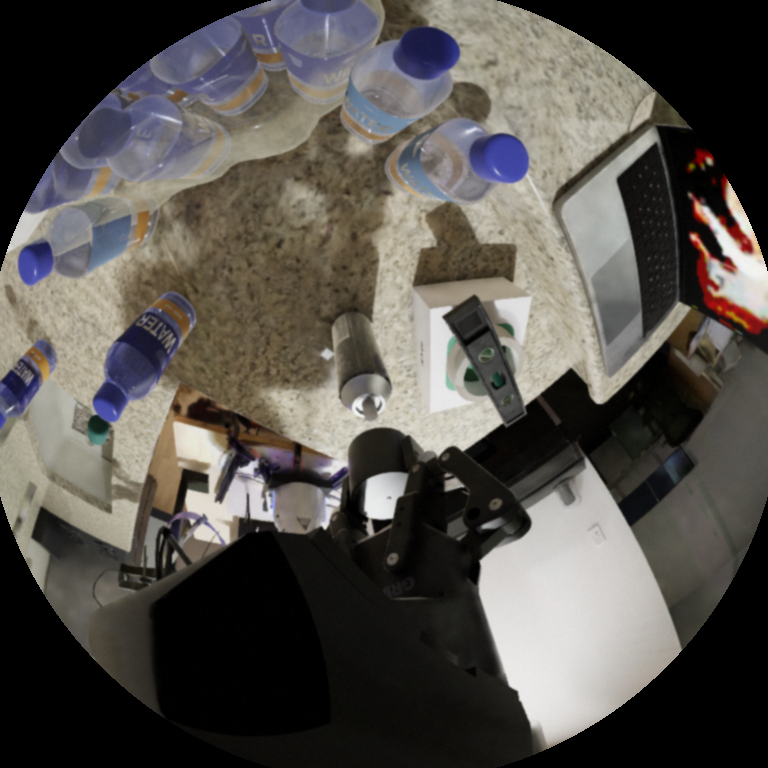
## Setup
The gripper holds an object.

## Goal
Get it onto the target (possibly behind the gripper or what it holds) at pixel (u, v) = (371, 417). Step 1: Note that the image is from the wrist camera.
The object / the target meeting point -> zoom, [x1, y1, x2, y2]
[310, 390, 430, 510]
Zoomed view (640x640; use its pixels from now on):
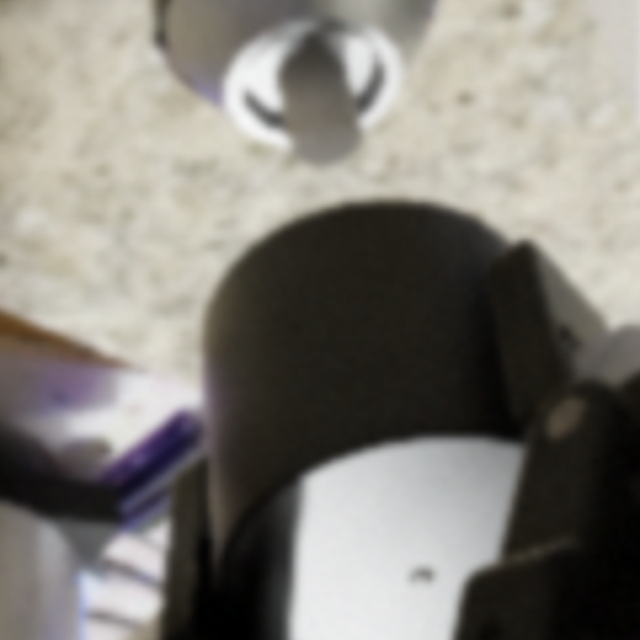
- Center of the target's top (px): (328, 145)
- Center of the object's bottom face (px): (373, 337)
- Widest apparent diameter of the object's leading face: 344 px
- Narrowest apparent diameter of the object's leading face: 257 px
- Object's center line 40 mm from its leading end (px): (412, 536)
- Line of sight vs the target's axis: 47.7°
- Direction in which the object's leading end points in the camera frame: [-0.14, -0.44, 0.89]
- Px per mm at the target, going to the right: 6.2
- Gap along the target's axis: 0.0336 m
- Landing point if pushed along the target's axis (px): (334, 173)
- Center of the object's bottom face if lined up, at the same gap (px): (367, 311)
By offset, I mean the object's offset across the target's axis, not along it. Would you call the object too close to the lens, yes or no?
No
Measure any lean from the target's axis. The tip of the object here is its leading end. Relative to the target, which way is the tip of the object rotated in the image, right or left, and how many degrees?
Right, 1.6 degrees
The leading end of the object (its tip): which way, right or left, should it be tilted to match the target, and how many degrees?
Left, 1.6°
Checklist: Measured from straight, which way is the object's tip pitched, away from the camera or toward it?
The tip is pitched 14.2° away from the camera.
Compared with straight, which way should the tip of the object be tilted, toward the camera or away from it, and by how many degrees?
Toward the camera, 14.2°
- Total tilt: 14.3°
